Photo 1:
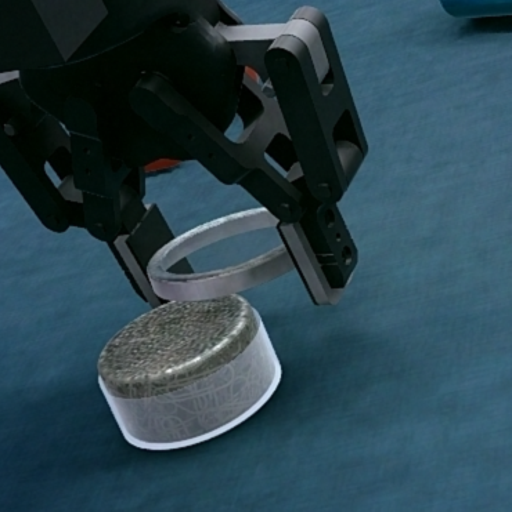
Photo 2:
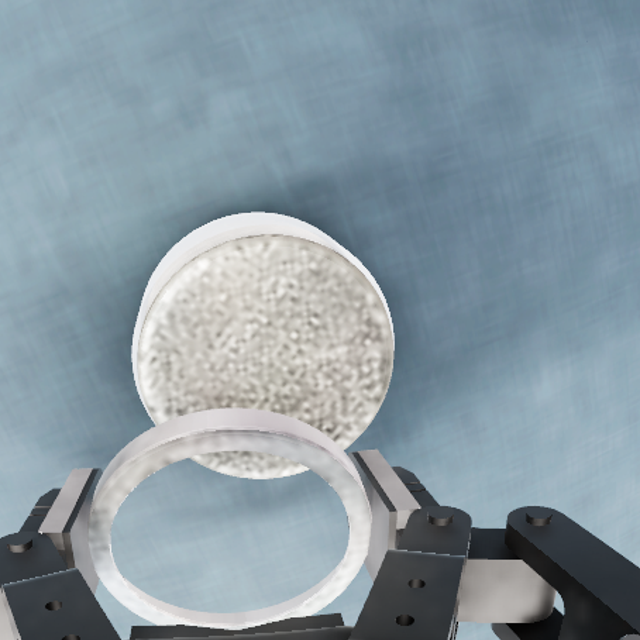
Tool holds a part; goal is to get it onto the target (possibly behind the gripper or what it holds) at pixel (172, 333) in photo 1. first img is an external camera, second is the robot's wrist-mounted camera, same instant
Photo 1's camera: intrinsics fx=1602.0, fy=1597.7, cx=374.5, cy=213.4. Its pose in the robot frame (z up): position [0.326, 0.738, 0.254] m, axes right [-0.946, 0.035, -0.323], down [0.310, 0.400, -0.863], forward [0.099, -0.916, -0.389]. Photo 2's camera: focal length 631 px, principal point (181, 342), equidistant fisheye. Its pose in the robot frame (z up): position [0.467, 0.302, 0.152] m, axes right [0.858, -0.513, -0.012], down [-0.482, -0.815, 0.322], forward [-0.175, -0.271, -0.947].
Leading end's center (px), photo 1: (237, 261)
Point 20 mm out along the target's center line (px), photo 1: (150, 284)
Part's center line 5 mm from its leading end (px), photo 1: (233, 248)
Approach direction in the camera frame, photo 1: [0.32, 0.86, 0.39]
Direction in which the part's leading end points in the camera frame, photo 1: [0.27, 0.91, 0.32]
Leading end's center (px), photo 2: (229, 526)
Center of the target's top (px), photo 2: (269, 367)
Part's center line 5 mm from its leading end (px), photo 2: (230, 540)
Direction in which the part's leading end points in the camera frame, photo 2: [0.02, -0.41, 0.91]
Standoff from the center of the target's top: 0.66 cm
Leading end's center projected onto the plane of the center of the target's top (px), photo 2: (227, 509)
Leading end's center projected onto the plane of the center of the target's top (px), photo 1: (244, 277)
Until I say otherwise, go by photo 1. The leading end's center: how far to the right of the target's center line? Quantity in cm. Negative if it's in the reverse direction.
3.05
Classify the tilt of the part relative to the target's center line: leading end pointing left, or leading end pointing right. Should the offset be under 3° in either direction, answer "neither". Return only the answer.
Left
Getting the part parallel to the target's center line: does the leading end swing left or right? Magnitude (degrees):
4° right
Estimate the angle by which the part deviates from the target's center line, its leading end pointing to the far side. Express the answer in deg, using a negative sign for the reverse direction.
-4
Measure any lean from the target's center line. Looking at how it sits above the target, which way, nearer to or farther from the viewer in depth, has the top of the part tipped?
Away from the viewer
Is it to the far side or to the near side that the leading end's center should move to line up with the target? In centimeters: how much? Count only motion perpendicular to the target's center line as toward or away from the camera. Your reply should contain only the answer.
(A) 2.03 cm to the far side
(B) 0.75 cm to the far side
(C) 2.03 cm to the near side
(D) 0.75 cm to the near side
C
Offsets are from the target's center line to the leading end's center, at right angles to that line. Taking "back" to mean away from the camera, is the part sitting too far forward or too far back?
too far back
